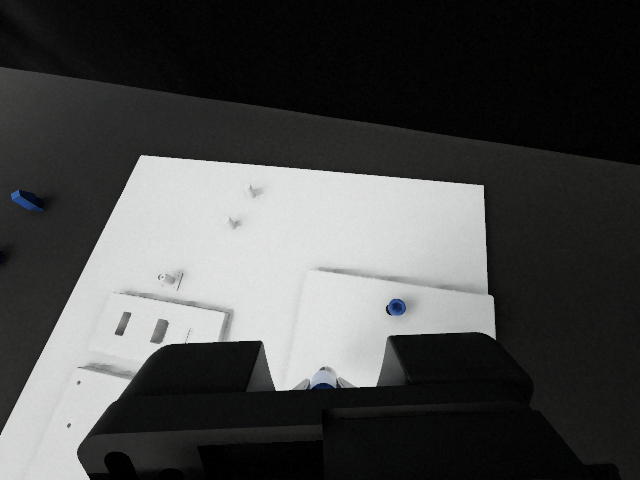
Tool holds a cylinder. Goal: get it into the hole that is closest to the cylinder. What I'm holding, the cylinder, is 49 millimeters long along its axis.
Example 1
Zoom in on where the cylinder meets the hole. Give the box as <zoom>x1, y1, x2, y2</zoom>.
<zoom>290, 320, 390, 420</zoom>
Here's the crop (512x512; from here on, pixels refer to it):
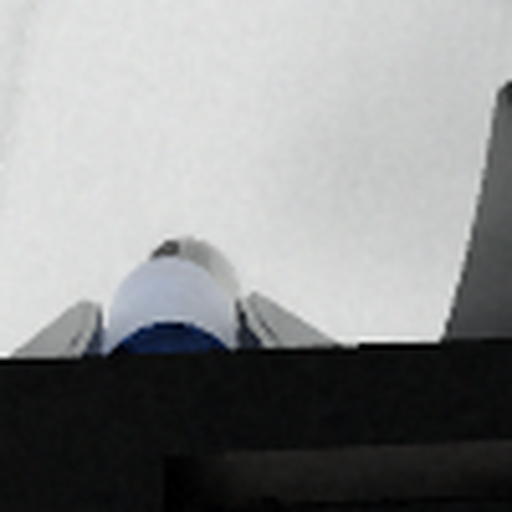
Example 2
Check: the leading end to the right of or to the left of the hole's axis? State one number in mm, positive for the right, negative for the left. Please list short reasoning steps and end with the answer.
Leading end at (170, 325), hole at (186, 300)
Gap along the axis ≈ 30.5 mm
Pushed straight in, it lands at (190, 299)
Its miss has a component of 3.3 px to the right
Scale that way ≈ 6.8 px/mm
Offset = 3.3 / 6.8 = 0.5 mm
Final answer: 0.5
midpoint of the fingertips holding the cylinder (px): (164, 333)
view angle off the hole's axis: 7 degrees
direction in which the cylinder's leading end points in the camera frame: [0.01, 0.33, 0.94]
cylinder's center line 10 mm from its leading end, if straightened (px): (163, 335)
